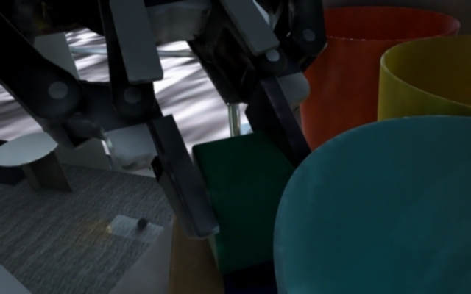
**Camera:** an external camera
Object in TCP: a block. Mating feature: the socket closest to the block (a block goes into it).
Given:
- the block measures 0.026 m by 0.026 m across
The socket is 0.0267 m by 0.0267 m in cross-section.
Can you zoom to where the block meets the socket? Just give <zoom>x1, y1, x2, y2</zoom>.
<zoom>90, 44, 340, 294</zoom>
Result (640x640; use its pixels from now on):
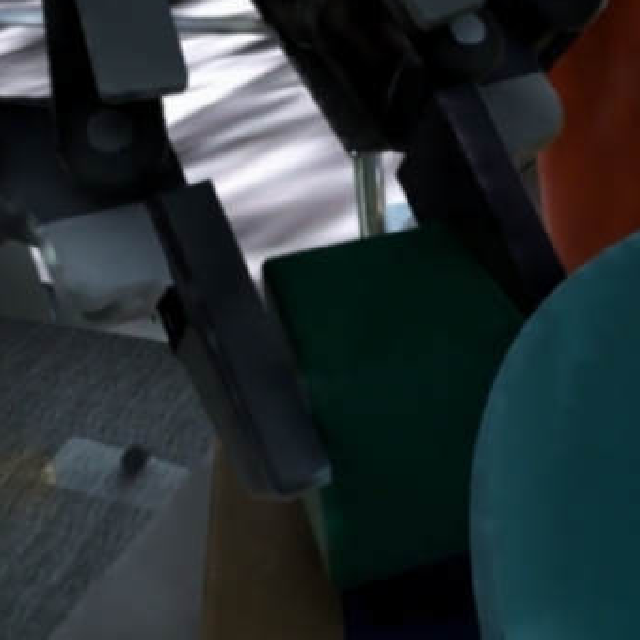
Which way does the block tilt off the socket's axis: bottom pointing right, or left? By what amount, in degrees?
1 deg left
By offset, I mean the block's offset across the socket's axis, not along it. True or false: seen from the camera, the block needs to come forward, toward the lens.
True
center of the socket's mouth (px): (455, 529)
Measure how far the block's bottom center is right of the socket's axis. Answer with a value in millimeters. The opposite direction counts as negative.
-8.2
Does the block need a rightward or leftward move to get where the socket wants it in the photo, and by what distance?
Rightward, 8.2 mm
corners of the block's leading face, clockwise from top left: (287, 455), (445, 412), (519, 538), (333, 596)
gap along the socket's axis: 2.3 mm
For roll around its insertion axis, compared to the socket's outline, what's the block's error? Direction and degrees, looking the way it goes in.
Counterclockwise 12°
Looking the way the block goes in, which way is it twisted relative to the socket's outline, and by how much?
Counterclockwise, 12°
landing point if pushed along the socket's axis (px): (396, 505)
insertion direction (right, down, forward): [0.06, 0.84, 0.54]
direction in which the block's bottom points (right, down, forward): [0.05, 0.84, 0.54]
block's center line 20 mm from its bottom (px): (390, 388)
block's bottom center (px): (396, 494)
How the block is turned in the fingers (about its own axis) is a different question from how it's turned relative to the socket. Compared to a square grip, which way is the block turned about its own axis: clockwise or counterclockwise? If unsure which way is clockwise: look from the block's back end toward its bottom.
clockwise
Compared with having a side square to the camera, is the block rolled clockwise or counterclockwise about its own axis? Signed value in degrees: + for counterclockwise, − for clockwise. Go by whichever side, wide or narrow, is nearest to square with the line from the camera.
+17
